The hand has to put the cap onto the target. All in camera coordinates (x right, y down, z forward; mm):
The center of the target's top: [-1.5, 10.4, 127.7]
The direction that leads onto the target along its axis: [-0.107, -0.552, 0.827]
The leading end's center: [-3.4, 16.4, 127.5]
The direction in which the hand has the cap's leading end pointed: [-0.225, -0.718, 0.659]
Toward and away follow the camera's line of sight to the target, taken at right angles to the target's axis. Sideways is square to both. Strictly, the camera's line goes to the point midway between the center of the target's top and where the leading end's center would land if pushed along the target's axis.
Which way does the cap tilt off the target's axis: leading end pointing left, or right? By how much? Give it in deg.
Left, 6 degrees
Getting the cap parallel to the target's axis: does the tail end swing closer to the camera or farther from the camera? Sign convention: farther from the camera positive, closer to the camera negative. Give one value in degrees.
-14
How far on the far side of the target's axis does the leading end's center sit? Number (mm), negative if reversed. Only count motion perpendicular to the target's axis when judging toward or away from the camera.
4.6
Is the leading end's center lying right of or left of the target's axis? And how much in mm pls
Left, 2.7 mm
